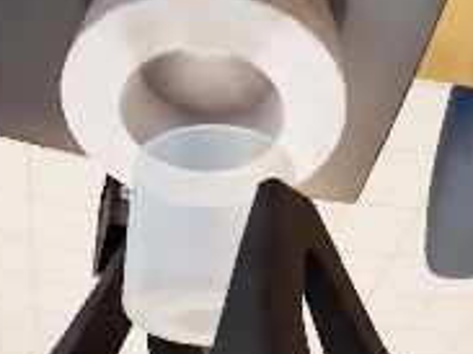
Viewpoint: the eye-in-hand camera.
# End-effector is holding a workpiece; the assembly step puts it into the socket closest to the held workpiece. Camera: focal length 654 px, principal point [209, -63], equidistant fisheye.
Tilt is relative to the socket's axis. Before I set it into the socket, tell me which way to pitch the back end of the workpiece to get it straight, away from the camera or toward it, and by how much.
Toward the camera by 10°
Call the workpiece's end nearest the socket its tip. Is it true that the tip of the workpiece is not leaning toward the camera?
No
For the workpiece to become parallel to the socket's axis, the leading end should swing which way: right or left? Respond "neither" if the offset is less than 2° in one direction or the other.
right
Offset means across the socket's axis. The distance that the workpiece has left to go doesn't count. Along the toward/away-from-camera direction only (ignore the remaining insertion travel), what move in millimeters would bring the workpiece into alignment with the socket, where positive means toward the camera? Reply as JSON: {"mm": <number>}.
{"mm": 3.7}
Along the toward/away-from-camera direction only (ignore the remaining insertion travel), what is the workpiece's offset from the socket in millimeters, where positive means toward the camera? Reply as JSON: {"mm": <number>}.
{"mm": -3.7}
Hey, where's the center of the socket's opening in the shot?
[201, 114]
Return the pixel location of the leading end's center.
[214, 172]
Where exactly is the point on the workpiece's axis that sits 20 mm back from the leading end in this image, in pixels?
[211, 253]
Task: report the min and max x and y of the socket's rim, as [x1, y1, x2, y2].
[119, 47, 284, 171]
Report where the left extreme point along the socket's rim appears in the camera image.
[118, 104]
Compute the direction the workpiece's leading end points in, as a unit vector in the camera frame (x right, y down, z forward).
[0.03, -0.58, 0.81]
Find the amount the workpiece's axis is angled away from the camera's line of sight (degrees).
56
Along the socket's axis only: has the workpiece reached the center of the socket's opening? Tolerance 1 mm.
no
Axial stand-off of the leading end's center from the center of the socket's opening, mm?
14.6 mm
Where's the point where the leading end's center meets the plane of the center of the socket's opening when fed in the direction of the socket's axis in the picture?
[218, 128]
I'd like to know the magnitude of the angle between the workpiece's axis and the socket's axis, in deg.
10
